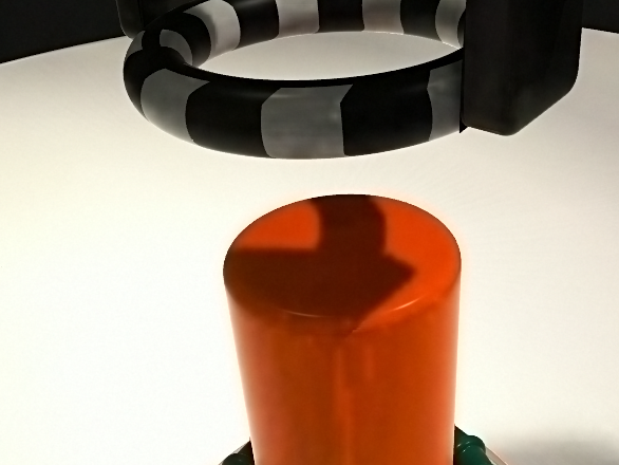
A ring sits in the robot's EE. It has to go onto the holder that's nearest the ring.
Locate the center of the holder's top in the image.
(341,244)
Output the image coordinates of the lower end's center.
(330,83)
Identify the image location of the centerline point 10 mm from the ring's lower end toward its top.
(325,20)
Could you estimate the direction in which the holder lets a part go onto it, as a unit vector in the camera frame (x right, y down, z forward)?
[0.03, 0.87, 0.50]
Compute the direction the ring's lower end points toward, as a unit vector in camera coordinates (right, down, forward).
[0.04, 0.87, 0.49]
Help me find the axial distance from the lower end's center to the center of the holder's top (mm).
28.2 mm
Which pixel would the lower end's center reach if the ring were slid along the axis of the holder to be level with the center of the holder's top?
(339,237)
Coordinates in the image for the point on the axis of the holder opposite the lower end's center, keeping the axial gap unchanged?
(331,88)
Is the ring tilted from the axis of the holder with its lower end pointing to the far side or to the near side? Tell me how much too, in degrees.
Near side, 0.3 deg
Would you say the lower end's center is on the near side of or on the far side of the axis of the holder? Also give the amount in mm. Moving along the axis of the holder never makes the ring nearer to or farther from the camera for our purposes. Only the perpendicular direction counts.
Far side, 2.2 mm
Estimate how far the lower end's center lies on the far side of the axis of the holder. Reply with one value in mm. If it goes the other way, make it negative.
2.2
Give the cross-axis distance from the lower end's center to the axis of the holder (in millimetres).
2.2 mm
